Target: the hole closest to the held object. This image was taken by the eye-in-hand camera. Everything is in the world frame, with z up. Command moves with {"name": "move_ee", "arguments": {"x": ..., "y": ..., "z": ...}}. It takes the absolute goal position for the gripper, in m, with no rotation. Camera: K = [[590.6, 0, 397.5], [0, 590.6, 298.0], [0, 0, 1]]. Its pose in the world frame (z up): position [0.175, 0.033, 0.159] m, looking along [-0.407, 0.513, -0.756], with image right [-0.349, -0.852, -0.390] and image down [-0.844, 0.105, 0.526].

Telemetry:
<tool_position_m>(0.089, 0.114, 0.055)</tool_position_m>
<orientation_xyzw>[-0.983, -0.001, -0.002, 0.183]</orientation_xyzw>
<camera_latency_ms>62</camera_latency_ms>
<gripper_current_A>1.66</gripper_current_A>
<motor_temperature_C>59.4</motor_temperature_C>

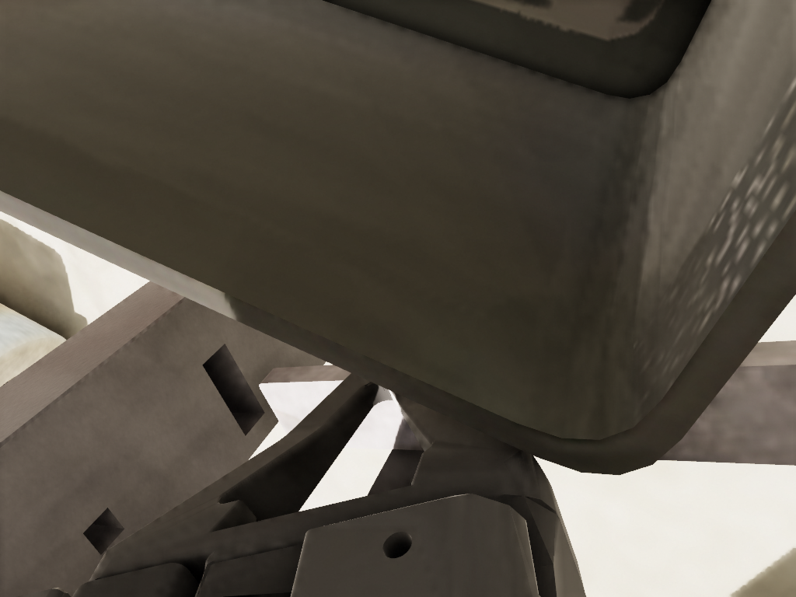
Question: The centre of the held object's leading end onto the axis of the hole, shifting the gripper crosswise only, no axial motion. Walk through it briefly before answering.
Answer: Now at (0.089, 0.114, 0.055)
Move by (0.006, 0.000, -0.002)
x: 0.089 + 0.006 = 0.095
y: 0.114 + 0.000 = 0.114
z: 0.055 - 0.002 = 0.053
Final answer: {"name": "move_ee", "arguments": {"x": 0.095, "y": 0.114, "z": 0.053}}
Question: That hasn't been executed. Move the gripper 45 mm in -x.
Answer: {"name": "move_ee", "arguments": {"x": 0.044, "y": 0.114, "z": 0.055}}
